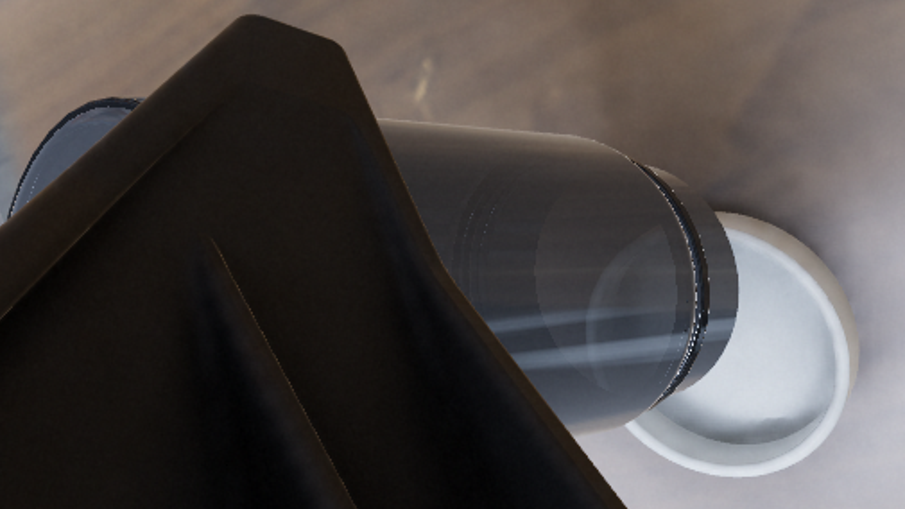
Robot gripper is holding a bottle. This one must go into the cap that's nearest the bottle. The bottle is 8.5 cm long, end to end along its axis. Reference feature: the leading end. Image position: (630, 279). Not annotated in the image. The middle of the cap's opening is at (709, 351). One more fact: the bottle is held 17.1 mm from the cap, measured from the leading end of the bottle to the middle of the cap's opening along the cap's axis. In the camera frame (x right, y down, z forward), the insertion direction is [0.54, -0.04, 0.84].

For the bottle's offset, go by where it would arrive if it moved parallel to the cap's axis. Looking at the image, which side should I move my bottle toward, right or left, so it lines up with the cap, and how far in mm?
Right, 6.6 mm
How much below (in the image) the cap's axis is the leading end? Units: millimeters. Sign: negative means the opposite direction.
-13.1
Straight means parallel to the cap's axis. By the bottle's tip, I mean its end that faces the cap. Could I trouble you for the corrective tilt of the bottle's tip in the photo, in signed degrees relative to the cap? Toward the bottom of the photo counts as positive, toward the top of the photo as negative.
-9°
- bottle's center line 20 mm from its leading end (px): (537, 282)
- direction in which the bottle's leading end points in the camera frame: [0.76, 0.12, 0.64]
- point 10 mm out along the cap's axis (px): (692, 371)
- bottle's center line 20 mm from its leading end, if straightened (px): (583, 316)
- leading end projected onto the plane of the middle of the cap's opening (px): (663, 252)
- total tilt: 20 deg
